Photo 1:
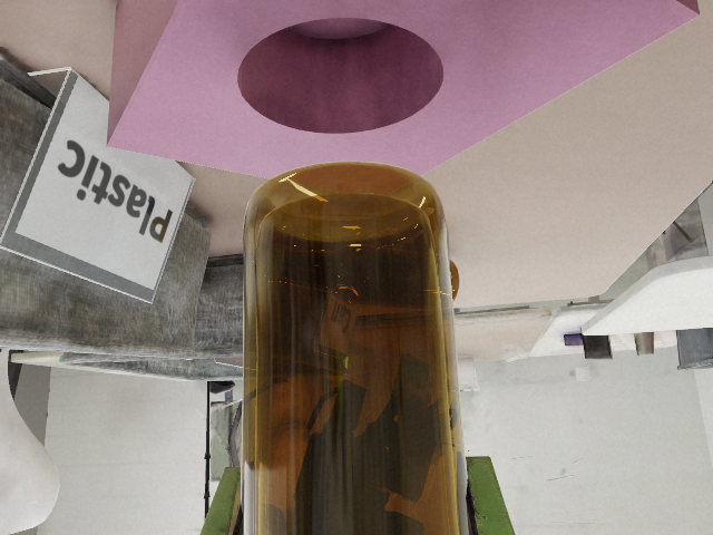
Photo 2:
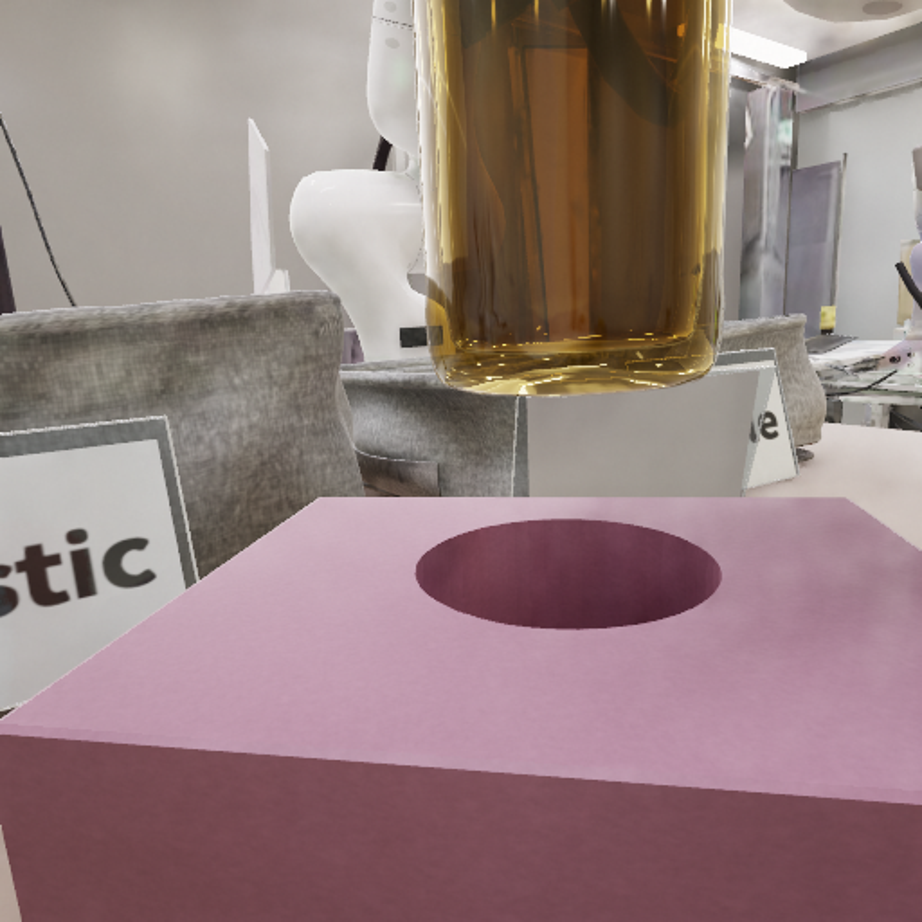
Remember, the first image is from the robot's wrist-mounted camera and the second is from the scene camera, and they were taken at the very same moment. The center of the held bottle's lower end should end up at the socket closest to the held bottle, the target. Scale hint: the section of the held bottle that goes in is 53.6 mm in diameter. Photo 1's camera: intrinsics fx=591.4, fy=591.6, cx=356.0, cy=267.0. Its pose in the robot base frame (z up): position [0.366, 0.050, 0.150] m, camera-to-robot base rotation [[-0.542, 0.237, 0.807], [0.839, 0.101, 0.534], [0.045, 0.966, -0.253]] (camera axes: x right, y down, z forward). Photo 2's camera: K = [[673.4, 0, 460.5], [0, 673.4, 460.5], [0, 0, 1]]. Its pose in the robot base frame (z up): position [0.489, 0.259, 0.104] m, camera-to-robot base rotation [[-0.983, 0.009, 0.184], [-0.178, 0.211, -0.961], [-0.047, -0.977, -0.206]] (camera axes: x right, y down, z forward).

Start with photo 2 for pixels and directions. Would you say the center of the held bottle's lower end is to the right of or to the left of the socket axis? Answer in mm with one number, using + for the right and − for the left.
+1.9
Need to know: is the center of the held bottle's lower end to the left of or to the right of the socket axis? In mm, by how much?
Right, 1.9 mm
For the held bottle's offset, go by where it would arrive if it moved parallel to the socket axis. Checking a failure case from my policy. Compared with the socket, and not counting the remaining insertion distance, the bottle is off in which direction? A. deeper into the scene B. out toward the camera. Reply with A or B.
A
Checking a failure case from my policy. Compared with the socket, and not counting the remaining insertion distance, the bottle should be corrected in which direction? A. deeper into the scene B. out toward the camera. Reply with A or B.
B
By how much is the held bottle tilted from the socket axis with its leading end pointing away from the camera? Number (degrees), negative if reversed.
0
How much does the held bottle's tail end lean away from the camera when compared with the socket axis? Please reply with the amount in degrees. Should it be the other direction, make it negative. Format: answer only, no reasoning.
0
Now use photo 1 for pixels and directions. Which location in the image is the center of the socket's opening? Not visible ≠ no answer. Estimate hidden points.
[341, 85]
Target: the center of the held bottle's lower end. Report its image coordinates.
[344, 195]
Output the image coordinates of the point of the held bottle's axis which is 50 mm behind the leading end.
[351, 385]
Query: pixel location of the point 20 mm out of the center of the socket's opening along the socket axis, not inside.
[343, 149]
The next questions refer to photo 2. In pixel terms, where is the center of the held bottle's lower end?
[570, 384]
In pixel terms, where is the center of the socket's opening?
[563, 562]
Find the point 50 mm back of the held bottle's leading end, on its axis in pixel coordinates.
[567, 96]
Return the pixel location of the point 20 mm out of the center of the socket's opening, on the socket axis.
[561, 463]
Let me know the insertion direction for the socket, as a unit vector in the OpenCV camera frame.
[0.05, 0.98, 0.21]
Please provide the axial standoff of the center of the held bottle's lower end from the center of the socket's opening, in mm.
34.9 mm
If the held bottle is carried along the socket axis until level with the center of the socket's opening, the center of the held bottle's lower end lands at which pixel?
[572, 559]
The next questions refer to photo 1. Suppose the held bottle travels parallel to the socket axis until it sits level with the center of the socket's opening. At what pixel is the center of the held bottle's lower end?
[339, 80]
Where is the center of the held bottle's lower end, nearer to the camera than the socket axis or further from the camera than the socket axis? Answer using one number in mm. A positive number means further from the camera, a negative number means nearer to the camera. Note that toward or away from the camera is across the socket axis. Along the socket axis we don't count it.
-2.5
